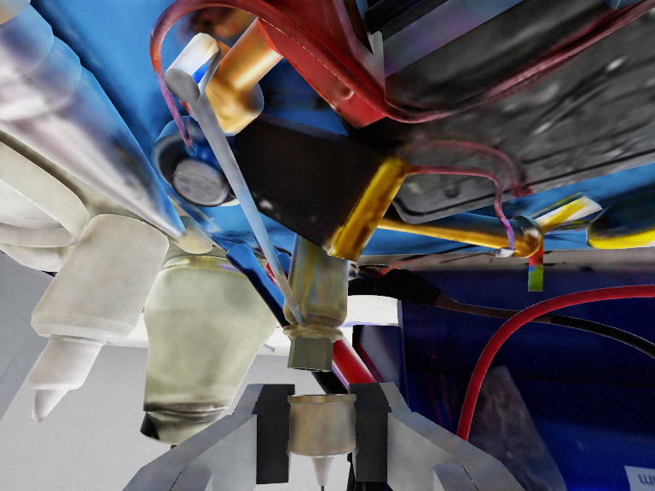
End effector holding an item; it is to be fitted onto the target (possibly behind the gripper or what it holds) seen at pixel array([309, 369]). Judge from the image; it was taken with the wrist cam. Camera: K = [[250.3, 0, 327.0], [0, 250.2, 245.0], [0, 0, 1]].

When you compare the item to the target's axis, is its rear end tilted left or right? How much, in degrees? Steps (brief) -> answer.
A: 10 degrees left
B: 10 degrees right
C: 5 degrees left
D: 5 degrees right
Leading end at [321, 394]
20 mm back along its center line: [322, 488]
If it were straight, that would be at [315, 488]
The difference has a component of 7.4 px right
At about 4.02 px/mm, that's 7.4 / 4.02 = 1.8 mm
Its rear end leans asin(1.8 / 20) = 5° that way, so its leading end points left
So: D
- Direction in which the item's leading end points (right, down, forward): [-0.02, -0.87, 0.50]

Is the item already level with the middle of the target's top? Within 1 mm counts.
No
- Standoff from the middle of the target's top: 6.4 mm
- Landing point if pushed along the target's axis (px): [323, 370]
